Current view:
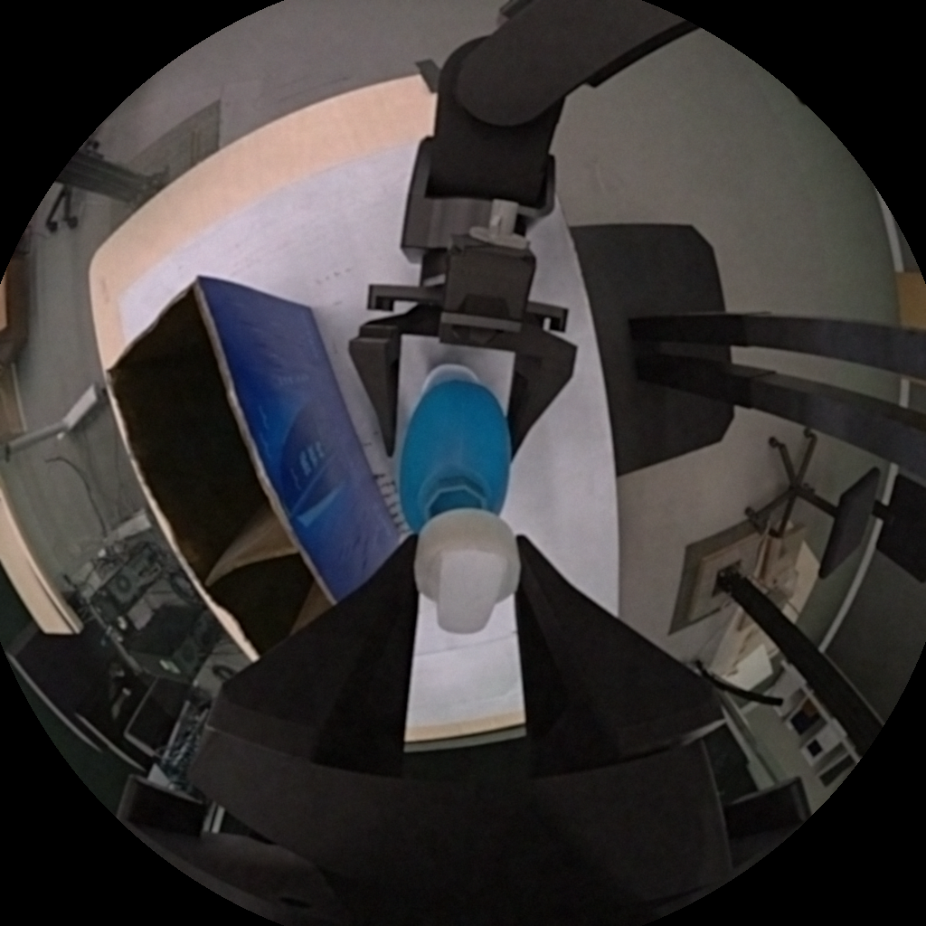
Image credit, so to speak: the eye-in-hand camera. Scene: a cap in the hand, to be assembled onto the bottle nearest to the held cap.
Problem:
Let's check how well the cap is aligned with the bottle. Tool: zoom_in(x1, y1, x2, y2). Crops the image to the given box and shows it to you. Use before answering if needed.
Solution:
zoom_in(360, 400, 590, 630)
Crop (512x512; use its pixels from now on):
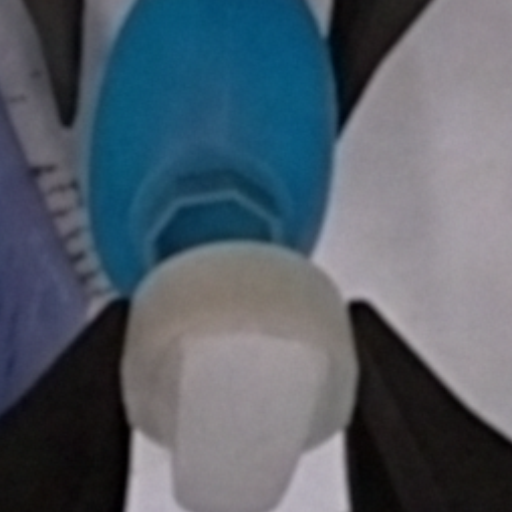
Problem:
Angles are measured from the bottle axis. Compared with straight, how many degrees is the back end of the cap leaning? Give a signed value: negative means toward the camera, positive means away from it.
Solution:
+12°
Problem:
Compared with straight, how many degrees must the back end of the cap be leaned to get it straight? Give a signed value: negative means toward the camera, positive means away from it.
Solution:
-12°
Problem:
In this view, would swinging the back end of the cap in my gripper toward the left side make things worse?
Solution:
Yes
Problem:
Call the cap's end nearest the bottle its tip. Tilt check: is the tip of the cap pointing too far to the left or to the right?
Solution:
right
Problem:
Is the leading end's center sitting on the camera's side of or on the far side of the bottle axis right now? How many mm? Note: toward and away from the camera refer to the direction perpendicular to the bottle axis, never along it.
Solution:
camera's side, 2.5 mm
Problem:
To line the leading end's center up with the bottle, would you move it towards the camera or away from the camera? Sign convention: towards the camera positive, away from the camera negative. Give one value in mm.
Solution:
-2.5
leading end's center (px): (238, 325)
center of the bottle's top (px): (215, 257)
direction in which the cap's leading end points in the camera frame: [0.01, -0.52, 0.86]
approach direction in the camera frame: [-0.06, -0.33, 0.94]
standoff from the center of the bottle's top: 26.6 mm
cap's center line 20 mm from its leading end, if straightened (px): (250, 412)
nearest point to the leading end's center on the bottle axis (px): (224, 341)
